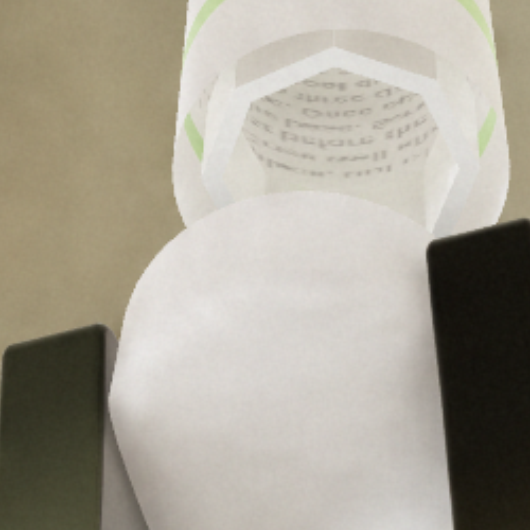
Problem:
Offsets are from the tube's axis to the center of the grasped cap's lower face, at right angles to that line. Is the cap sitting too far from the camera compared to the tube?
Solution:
Yes
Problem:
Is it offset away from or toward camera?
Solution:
Away
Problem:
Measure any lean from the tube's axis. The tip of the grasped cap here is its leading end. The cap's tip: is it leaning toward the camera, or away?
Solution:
away
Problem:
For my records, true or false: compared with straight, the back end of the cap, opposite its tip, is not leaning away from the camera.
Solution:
True
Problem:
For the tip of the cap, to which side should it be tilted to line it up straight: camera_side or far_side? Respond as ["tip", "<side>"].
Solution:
["tip", "camera_side"]
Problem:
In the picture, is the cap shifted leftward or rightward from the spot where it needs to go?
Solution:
It's shifted leftward.
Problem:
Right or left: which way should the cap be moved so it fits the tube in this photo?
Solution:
right
